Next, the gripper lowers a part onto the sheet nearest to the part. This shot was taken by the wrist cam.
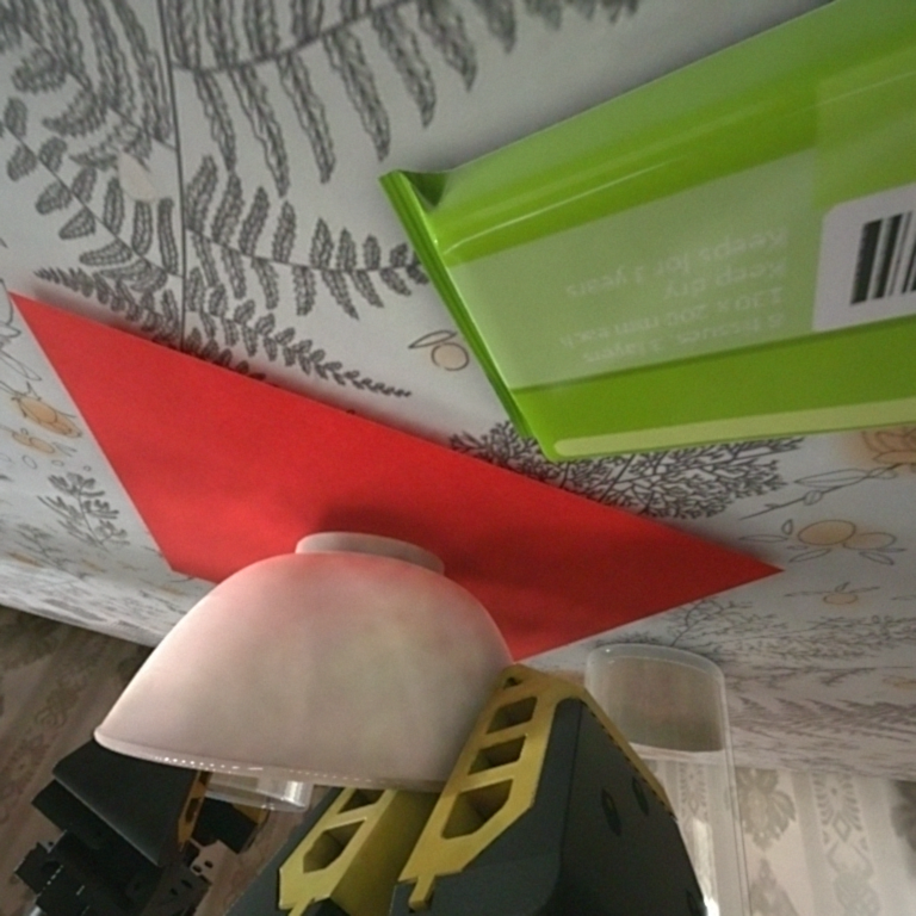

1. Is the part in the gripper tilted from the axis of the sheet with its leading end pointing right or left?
Left
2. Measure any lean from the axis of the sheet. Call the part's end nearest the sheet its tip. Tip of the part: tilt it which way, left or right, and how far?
7° to the right
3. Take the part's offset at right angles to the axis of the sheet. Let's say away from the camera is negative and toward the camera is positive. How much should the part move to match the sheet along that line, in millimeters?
-30.6 mm
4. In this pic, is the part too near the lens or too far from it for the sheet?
Too near
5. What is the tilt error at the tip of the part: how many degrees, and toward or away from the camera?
5° toward the camera
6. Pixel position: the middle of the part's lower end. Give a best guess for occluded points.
(372, 557)
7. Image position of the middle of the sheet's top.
(377, 570)
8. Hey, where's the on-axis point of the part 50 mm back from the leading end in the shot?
(340, 722)
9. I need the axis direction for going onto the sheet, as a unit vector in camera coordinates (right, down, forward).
[0.19, -0.81, 0.56]
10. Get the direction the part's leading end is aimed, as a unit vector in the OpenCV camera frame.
[0.10, -0.88, 0.47]
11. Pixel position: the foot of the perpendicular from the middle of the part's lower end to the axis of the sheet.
(372, 585)
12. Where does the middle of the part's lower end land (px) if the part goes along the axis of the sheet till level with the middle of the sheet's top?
(377, 540)
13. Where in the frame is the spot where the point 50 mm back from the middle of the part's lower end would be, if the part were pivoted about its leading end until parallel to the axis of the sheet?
(320, 718)
